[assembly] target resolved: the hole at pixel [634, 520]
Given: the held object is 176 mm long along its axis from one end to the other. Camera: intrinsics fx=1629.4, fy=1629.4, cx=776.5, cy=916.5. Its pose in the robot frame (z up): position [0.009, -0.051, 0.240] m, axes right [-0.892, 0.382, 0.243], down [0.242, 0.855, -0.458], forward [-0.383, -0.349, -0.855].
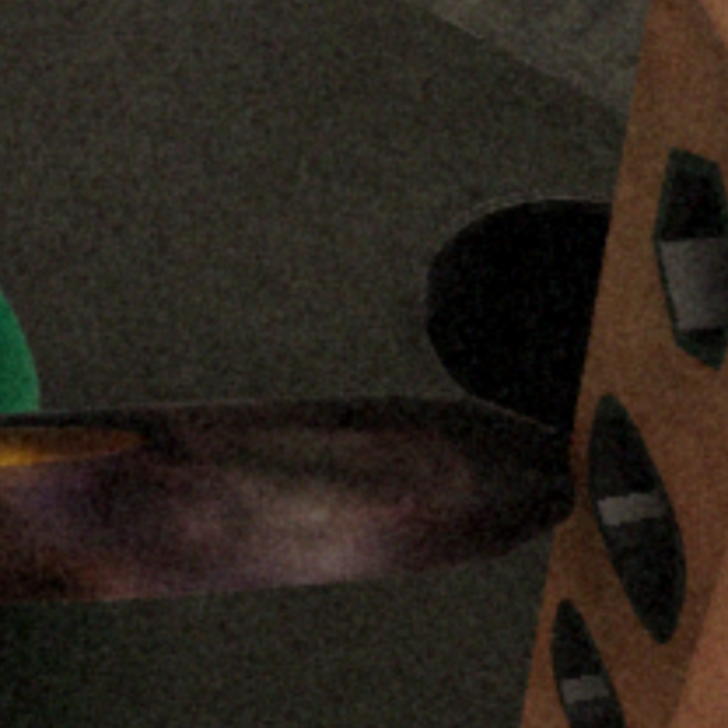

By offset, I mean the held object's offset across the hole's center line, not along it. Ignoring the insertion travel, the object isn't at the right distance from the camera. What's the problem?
It's too far from the camera.
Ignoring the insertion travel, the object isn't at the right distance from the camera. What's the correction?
Bring it closer to the camera.
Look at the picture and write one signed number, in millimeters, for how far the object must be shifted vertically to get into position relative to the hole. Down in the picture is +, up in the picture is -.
+6.4 mm
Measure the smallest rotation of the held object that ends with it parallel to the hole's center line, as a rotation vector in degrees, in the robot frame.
[0, 1, 6]
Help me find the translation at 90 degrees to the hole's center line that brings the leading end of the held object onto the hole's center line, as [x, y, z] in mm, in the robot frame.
[0.0, 14.8, 8.3]
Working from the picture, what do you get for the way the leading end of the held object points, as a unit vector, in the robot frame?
[-0.99, 0.11, -0.02]
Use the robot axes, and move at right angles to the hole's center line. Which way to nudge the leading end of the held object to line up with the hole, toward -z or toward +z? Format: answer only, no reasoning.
+z
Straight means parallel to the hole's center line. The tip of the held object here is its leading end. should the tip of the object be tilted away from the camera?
yes
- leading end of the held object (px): (562, 475)
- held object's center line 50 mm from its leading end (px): (128, 491)
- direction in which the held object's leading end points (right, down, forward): [0.92, -0.14, 0.36]
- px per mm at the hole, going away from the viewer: 3.0
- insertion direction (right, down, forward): [0.89, -0.24, 0.38]
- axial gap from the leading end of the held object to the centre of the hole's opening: 2.3 mm
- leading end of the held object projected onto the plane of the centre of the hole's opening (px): (580, 472)
